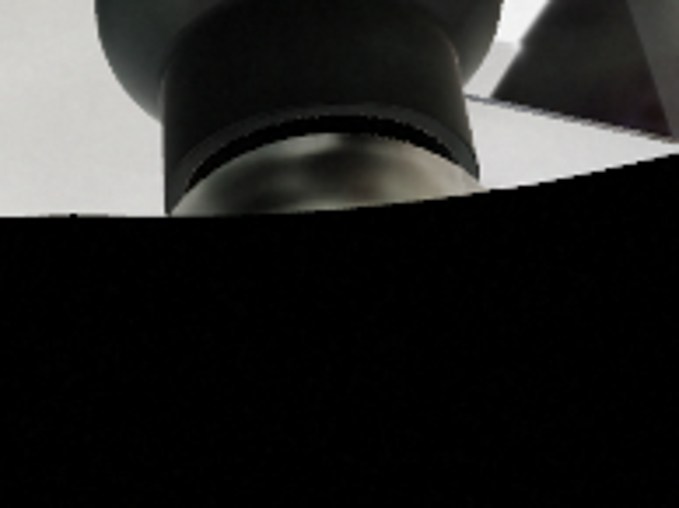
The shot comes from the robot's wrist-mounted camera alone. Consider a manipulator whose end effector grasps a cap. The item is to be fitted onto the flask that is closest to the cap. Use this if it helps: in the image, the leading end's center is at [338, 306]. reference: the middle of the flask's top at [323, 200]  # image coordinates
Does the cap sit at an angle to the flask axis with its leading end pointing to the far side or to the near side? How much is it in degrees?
29 degrees to the far side
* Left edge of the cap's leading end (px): [145, 320]
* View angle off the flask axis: 57 degrees
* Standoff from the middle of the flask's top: 18.5 mm
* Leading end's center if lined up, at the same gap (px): [335, 305]
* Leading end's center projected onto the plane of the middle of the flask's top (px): [326, 201]
